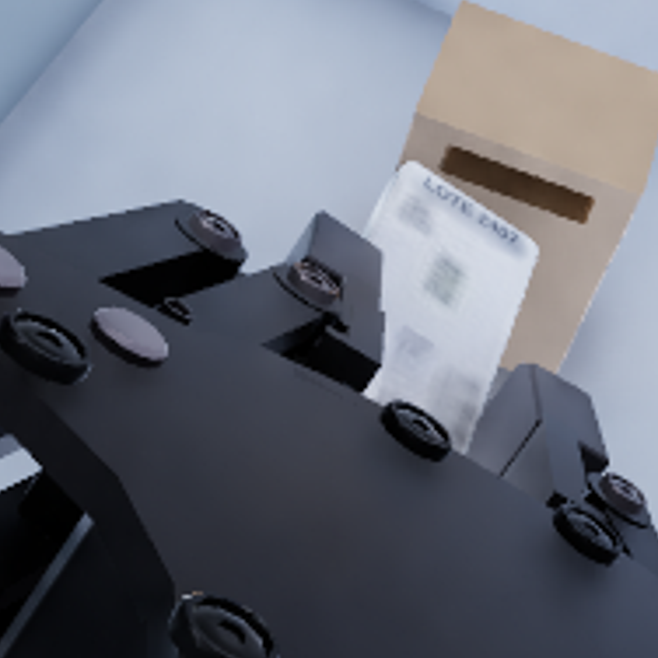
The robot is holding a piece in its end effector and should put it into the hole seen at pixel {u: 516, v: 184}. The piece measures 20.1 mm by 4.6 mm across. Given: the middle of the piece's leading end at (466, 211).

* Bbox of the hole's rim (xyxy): [437, 143, 596, 225]
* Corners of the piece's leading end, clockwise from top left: (408, 154), (543, 244), (523, 266), (390, 178)
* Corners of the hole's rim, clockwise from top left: (447, 143), (596, 198), (584, 225), (437, 170)
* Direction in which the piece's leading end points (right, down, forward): [0.23, -0.60, 0.77]
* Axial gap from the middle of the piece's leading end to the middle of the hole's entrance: 13 mm
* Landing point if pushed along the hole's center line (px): (491, 144)
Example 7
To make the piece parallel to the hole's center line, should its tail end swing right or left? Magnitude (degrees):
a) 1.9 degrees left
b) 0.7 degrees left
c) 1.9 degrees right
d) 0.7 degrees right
c
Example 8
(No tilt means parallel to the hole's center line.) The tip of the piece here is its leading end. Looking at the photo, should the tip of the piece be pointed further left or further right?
It should be pointed further left.
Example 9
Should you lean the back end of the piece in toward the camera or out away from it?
away
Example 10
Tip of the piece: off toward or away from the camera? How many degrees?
Away, 6.0°
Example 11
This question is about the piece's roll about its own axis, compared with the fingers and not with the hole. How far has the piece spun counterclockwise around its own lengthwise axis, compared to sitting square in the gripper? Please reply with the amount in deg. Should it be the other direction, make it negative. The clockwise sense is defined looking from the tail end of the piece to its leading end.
2.0
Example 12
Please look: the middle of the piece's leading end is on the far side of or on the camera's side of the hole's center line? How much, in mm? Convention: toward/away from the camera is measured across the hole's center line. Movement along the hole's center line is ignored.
5 mm to the camera's side
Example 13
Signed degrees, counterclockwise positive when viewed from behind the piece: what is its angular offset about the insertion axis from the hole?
-15.3
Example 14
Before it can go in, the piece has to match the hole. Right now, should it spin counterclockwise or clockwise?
counterclockwise
